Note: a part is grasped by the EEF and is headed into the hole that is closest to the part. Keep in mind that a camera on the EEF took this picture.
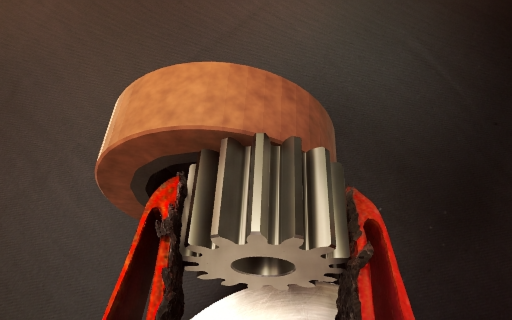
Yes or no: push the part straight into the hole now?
No. Move the part 13.6 mm left and 17.2 mm away from the camera. Then guide it straight in.
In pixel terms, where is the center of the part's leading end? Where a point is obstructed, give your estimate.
(266, 177)
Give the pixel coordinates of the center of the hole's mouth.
(218, 199)
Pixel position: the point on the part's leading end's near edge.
(275, 132)
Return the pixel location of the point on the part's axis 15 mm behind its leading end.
(264, 228)
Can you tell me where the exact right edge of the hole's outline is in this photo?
(288, 205)
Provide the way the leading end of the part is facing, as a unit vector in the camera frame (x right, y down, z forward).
[0.04, -0.84, 0.54]
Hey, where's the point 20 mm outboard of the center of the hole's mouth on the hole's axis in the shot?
(210, 261)
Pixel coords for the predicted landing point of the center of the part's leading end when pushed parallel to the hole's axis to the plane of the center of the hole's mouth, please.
(266, 176)
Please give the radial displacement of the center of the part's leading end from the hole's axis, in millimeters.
21.9
